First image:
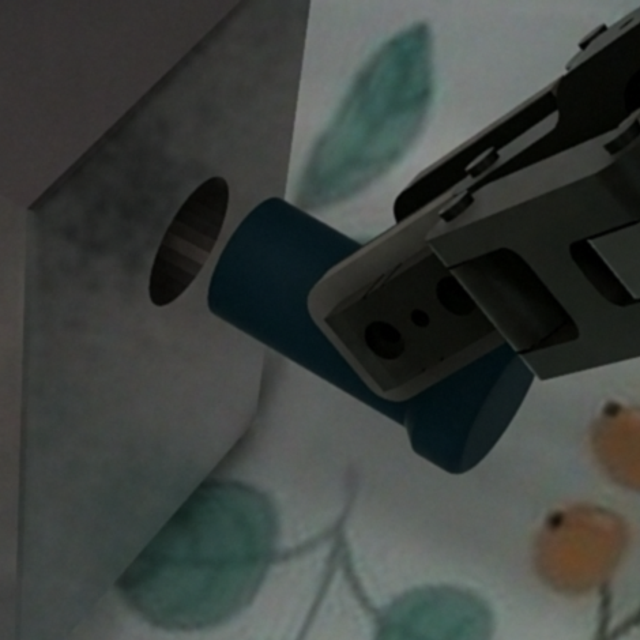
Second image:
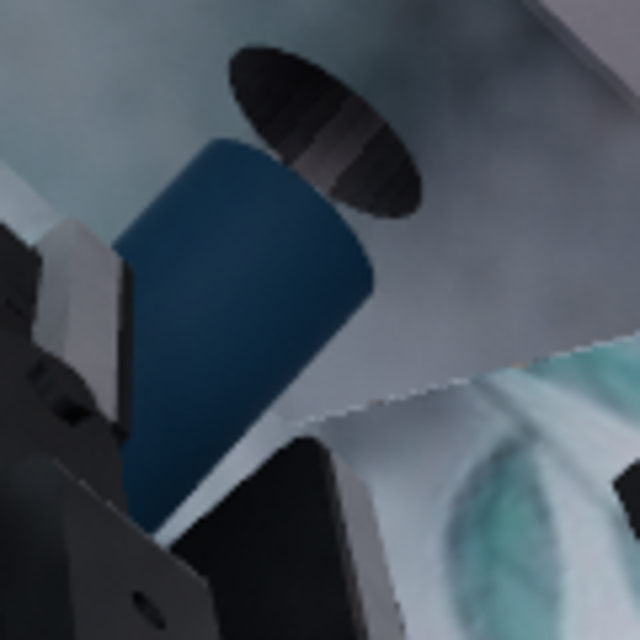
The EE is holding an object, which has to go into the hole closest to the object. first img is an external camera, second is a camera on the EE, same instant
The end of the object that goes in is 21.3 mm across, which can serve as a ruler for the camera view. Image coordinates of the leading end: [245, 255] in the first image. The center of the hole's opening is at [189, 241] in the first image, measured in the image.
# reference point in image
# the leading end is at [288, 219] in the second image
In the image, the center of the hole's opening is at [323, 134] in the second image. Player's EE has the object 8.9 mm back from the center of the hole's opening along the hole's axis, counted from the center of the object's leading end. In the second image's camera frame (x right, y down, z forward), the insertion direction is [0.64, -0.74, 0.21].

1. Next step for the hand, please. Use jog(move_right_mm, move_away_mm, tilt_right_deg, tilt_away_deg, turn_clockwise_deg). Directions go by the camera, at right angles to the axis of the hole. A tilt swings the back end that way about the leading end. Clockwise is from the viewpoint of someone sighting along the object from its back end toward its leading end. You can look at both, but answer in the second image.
jog(-2.7, -0.2, 2, -1, 0)

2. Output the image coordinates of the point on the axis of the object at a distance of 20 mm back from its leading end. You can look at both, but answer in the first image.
[349, 315]

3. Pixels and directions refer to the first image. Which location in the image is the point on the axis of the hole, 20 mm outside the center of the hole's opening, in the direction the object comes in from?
[295, 297]

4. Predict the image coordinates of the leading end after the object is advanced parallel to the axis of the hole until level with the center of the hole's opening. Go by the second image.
[344, 152]

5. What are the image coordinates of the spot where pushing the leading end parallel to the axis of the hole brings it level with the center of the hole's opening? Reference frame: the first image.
[198, 231]

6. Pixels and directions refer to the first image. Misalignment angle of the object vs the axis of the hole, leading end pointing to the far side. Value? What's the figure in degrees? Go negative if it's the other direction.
0.7
